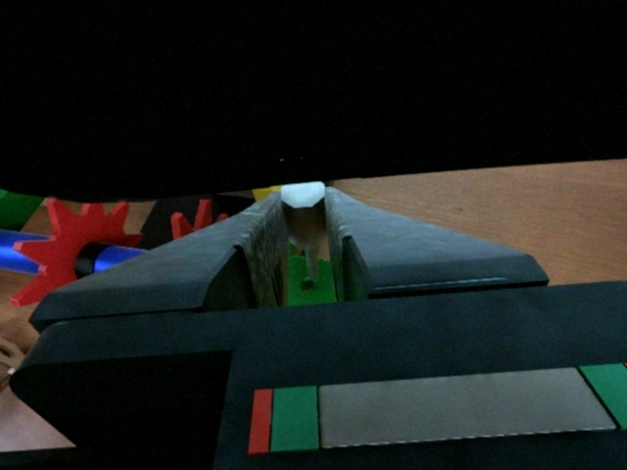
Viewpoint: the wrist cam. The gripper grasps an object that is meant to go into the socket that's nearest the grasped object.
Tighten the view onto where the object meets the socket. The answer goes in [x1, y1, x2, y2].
[270, 220, 370, 320]
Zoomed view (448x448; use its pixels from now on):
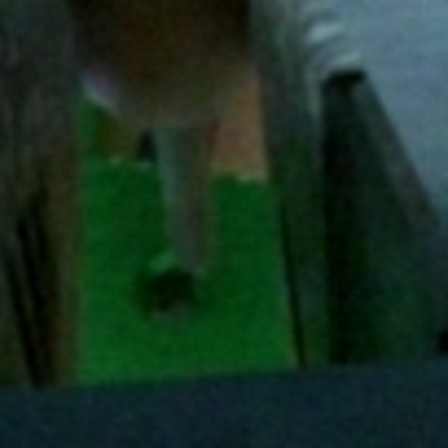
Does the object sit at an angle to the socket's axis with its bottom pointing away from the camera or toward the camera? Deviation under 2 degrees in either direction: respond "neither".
Toward
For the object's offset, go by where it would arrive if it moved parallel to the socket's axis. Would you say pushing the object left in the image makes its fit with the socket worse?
No
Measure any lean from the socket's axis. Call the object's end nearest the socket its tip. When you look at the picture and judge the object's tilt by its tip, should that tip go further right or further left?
The tip should go further right.
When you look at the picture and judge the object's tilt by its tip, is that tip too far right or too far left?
The tip is too far left.
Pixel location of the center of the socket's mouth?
(171, 289)
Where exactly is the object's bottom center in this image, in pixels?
(196, 267)
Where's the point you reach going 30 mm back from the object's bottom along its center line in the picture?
(171, 78)
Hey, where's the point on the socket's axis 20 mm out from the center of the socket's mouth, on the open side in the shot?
(150, 198)
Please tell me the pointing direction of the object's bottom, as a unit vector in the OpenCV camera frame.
[0.07, 0.63, 0.77]
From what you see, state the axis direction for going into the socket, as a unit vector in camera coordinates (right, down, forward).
[0.09, 0.54, 0.84]
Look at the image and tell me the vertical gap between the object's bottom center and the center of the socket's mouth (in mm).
5 mm
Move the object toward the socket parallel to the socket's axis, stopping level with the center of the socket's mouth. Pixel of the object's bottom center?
(200, 286)
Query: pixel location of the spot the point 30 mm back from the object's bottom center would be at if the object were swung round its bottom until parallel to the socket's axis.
(166, 113)
